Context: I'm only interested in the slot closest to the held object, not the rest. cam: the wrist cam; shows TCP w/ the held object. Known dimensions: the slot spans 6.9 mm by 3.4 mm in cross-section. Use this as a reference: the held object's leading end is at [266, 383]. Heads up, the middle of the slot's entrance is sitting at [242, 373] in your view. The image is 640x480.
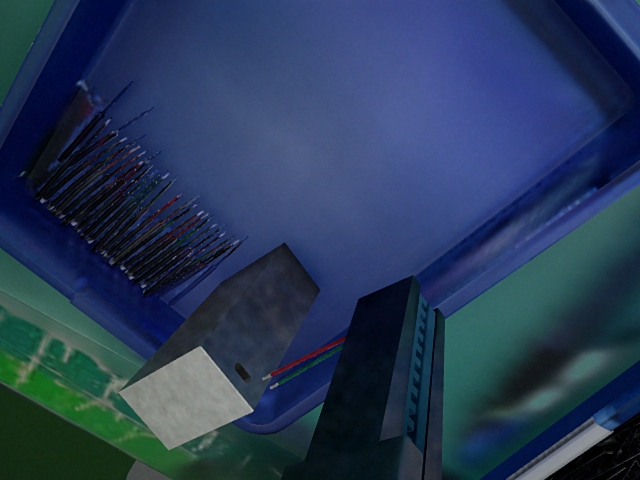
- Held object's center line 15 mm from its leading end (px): [306, 362]
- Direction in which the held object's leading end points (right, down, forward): [-0.78, 0.50, 0.37]
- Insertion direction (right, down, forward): [-0.77, 0.47, 0.43]
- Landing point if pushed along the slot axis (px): [247, 393]

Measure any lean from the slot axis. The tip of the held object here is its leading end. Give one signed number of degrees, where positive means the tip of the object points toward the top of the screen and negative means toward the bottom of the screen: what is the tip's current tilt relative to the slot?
-1.9

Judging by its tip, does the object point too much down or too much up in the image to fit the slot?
down

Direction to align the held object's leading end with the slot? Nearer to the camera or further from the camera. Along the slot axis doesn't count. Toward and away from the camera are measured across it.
Further

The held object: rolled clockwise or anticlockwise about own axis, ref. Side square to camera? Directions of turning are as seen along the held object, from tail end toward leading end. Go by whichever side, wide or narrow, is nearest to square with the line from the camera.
Anticlockwise

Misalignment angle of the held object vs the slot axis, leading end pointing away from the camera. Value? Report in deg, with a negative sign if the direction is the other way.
-3.4

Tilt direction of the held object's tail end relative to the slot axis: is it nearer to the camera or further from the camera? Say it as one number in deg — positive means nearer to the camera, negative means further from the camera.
-3.4
